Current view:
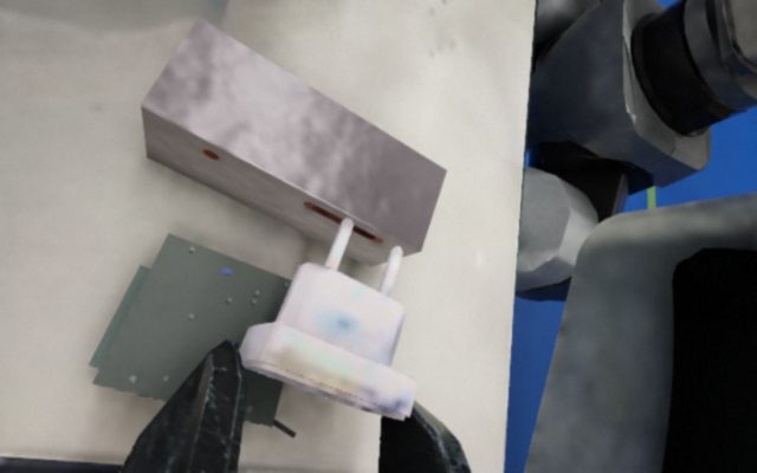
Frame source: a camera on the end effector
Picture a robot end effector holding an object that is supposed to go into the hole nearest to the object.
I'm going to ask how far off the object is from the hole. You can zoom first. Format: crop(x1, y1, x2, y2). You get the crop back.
crop(320, 150, 600, 430)
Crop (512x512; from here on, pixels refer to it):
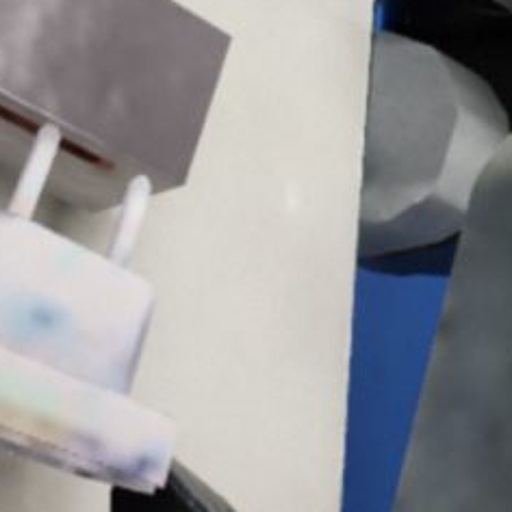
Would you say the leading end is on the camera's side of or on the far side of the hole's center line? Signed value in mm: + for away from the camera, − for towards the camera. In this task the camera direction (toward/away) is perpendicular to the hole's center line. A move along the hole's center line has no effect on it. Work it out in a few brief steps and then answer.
Leading end at (98, 152), hole at (43, 133)
Gap along the axis ≈ 2.0 mm
Pushed straight in, it lands at (102, 142)
Its miss has a component of 13.2 px towards the camera
Scale that way ≈ 2.07 px/mm
Offset = 13.2 / 2.07 = 6.4 mm
Answer: -6.4
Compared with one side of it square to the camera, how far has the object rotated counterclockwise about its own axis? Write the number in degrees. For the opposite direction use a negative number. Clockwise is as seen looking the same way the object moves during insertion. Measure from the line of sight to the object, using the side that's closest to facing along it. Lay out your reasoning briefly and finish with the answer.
Across its leading end, its midline runs from (42, 121) to (151, 182)
Square to the camera, that would run from (35, 130) to (162, 175)
So it's rolled about 24° clockwise
Answer: -24
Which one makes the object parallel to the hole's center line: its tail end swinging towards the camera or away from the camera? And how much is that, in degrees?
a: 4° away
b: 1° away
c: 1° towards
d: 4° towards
a
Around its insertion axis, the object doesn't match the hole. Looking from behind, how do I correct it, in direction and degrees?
Counter-clockwise by 4°
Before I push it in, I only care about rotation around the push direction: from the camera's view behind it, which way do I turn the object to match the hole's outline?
Counterclockwise
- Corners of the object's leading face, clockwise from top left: (37, 124), (47, 118), (157, 180), (145, 184)
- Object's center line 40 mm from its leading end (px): (17, 384)
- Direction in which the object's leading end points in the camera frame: [0.30, -0.86, 0.41]
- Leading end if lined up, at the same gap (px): (39, 143)
